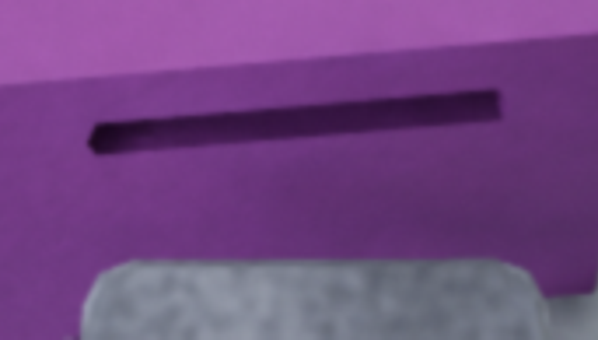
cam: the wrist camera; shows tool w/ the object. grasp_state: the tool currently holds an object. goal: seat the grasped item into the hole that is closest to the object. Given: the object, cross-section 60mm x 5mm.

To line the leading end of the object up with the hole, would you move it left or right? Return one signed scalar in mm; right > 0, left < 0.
0.0
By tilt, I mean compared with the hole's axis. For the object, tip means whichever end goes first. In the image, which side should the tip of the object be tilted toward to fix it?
Left
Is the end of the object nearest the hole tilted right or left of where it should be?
right
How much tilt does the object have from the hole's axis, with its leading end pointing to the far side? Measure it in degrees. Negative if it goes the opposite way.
-10
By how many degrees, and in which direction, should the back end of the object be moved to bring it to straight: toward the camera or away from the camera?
10°, toward the camera
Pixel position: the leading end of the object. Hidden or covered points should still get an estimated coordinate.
(312, 259)
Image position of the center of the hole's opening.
(298, 122)
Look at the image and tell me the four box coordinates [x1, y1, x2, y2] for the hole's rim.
[81, 87, 511, 155]
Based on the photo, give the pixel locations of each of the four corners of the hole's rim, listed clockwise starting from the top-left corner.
(81, 125), (511, 87), (507, 119), (89, 155)
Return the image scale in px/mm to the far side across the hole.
4.2
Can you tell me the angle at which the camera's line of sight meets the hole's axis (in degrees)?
53
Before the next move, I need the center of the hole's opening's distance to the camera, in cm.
18.6 cm
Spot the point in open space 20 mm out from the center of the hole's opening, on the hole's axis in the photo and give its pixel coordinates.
(310, 244)
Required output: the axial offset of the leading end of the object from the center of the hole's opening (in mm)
22.2
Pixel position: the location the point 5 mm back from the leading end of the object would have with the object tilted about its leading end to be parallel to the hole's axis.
(316, 294)
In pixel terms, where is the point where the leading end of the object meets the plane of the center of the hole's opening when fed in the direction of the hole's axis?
(298, 121)
